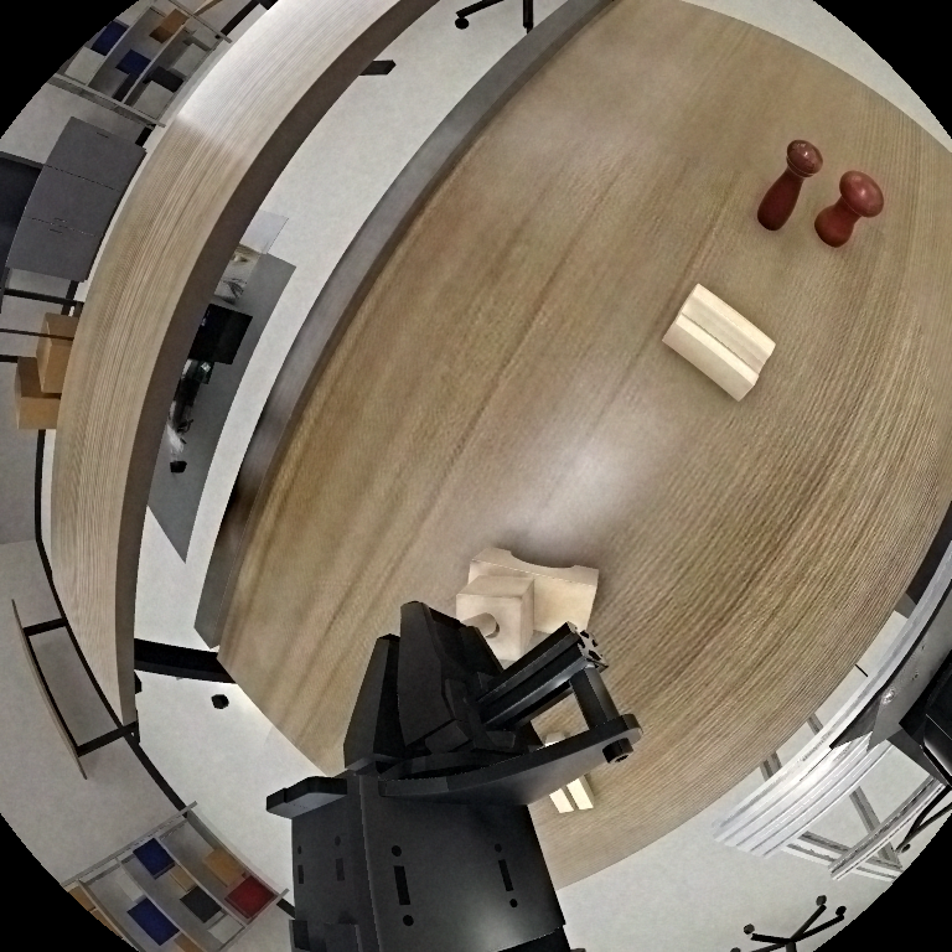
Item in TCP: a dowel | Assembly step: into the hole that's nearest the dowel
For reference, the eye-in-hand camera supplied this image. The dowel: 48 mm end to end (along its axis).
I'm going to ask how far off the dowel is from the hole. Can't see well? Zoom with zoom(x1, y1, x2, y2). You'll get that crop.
zoom(400, 570, 530, 700)
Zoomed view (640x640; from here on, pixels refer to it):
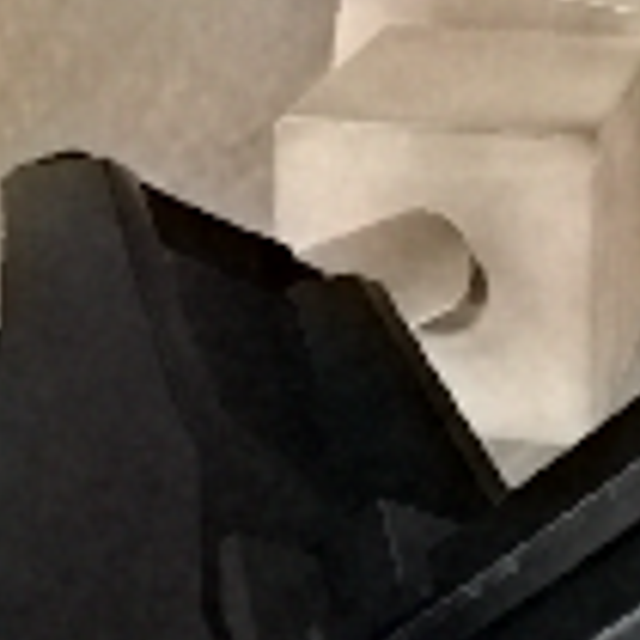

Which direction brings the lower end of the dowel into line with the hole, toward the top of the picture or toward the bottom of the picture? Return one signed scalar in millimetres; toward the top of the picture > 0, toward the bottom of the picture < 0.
-5

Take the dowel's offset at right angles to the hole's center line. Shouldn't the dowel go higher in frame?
No

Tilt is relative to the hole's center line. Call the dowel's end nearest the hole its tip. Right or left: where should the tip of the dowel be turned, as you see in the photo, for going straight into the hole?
left

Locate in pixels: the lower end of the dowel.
[423, 261]

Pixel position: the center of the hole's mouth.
[433, 287]

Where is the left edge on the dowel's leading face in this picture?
[374, 253]

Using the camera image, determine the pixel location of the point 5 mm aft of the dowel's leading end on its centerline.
[397, 273]

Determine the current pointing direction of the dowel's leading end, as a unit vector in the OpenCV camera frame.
[0.45, 0.14, 0.88]

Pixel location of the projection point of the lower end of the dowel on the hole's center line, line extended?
[414, 312]

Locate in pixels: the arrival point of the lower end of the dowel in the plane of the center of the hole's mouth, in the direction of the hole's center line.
[443, 236]

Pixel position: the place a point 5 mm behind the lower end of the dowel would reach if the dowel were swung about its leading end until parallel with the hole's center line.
[405, 284]

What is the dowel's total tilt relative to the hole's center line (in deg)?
13
